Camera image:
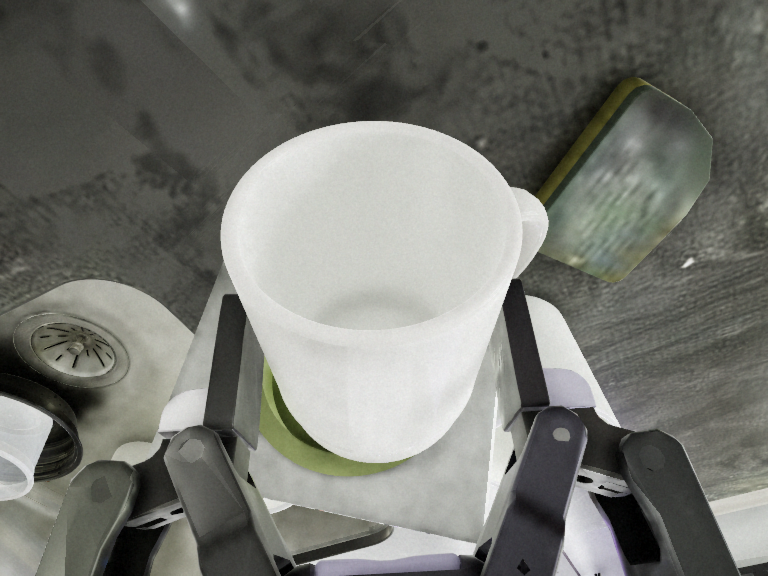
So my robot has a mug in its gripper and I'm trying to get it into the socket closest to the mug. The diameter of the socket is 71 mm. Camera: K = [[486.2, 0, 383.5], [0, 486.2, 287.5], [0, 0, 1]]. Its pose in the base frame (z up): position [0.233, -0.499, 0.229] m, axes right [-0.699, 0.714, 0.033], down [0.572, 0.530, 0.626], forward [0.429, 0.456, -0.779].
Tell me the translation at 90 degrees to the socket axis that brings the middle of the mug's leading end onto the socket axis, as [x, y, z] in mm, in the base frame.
[4.8, -9.1, -7.1]
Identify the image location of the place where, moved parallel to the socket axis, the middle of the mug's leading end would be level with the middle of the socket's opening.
(377, 377)
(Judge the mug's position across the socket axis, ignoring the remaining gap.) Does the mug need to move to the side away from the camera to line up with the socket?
Yes
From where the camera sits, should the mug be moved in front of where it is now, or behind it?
behind
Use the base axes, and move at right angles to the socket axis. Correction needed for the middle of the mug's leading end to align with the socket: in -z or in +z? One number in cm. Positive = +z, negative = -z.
-0.71
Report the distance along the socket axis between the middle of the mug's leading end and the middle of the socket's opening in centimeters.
0.53 cm
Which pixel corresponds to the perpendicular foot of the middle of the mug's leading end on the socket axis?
(350, 355)
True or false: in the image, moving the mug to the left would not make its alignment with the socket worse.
True
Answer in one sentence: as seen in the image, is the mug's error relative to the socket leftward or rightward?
Its error is rightward.
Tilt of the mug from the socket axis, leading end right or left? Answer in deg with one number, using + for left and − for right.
+2
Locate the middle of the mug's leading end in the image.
(377, 373)
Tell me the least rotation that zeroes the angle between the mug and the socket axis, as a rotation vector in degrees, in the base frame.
[-6, 6, 1]
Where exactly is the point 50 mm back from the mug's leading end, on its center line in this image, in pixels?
(374, 299)
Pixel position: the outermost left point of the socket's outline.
(261, 376)
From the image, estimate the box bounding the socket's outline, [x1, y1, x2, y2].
[261, 279, 442, 454]
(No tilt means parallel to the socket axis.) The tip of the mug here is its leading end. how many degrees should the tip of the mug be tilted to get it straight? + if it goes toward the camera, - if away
-8°
